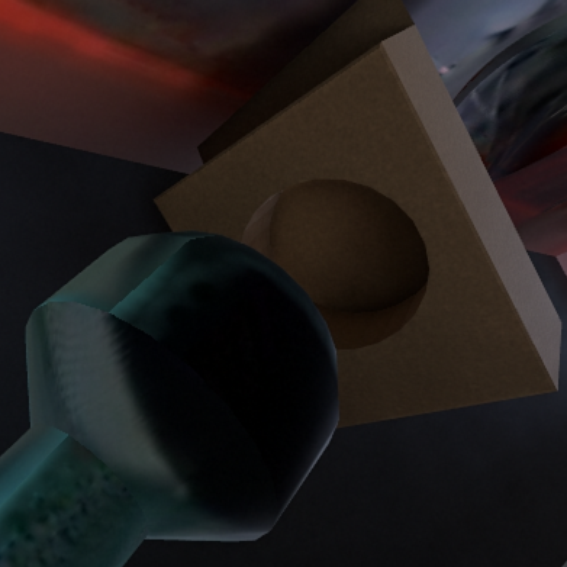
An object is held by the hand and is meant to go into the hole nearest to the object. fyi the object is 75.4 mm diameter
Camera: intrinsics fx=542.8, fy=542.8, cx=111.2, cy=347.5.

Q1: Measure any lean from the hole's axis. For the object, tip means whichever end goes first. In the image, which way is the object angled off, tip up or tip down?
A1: Tip up

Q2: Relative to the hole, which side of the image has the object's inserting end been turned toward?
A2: Right

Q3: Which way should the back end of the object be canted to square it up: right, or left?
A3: It should be canted right.

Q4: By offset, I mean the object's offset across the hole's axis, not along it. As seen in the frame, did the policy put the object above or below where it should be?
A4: Above
